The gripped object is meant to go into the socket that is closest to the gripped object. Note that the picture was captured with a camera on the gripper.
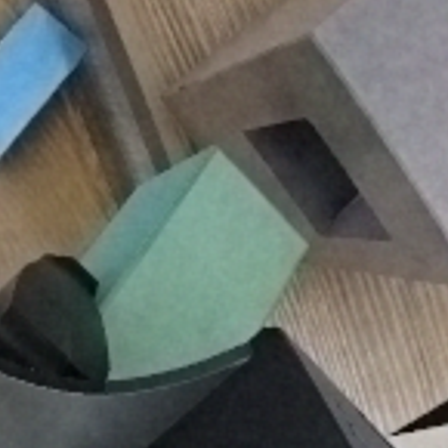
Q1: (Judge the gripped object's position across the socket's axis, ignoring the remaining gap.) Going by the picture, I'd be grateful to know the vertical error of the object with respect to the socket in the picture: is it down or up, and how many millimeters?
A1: Up, 8.9 mm

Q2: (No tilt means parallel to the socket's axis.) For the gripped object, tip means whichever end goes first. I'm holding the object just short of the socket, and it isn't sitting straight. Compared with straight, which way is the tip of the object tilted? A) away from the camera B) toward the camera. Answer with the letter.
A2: A

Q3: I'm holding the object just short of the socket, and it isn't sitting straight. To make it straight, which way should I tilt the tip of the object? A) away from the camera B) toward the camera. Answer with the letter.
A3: B

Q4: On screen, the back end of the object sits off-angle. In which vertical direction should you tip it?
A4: Up

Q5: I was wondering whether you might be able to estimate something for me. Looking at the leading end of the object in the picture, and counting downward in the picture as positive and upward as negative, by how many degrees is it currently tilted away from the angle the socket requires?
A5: -12°
